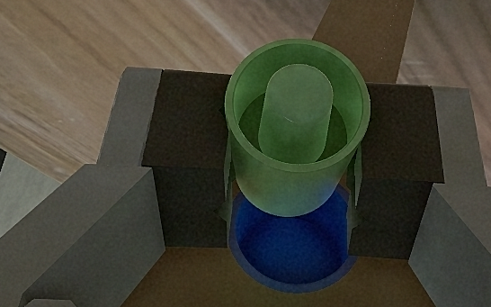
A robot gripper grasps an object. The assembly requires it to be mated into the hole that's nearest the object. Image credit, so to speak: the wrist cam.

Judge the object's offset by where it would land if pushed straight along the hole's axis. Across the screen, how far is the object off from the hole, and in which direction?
2.8 mm to the left
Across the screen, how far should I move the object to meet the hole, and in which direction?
2.8 mm to the right
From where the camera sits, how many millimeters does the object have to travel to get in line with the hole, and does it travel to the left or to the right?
2.8 mm, to the right
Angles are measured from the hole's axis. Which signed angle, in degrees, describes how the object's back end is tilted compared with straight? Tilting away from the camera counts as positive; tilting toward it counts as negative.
-13°
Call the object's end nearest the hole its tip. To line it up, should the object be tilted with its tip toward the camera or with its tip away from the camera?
Tilt it 13° with its tip toward the camera.
